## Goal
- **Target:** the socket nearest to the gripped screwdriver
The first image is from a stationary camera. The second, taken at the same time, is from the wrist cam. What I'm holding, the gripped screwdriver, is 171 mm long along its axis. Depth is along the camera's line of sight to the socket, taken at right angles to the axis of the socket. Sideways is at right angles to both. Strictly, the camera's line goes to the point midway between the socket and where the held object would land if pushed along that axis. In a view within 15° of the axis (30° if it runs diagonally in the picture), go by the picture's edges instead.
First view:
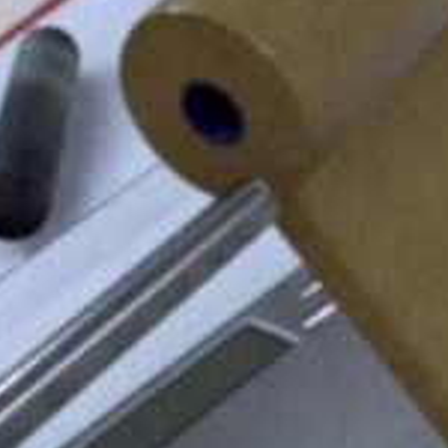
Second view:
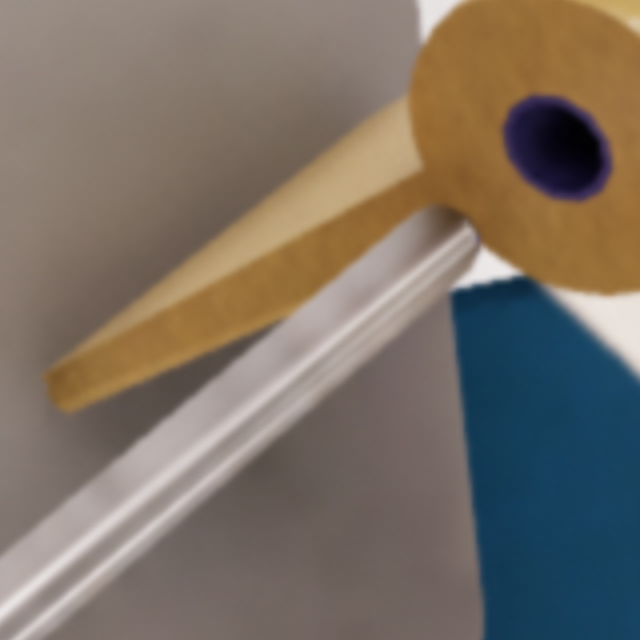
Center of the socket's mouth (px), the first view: (212, 113)
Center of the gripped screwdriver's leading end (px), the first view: (262, 196)
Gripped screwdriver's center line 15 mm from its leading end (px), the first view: (143, 298)
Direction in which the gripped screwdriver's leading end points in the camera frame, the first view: [0.59, -0.58, 0.57]
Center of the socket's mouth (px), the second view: (556, 148)
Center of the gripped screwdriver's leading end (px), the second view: (452, 233)
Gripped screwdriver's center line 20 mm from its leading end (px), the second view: (224, 425)
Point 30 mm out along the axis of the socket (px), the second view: (156, 475)
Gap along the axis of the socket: 2.1 mm
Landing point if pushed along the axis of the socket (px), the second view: (477, 212)
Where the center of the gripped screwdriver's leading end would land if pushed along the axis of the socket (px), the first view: (275, 181)
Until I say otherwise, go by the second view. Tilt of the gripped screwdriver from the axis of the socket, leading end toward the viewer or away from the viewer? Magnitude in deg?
6.1 deg away
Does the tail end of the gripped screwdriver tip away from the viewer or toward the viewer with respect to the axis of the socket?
Toward
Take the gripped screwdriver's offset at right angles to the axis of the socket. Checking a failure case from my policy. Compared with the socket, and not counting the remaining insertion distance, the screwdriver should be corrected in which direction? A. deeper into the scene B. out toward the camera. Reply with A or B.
B
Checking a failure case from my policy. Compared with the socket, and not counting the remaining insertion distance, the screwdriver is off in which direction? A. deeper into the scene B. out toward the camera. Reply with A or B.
A
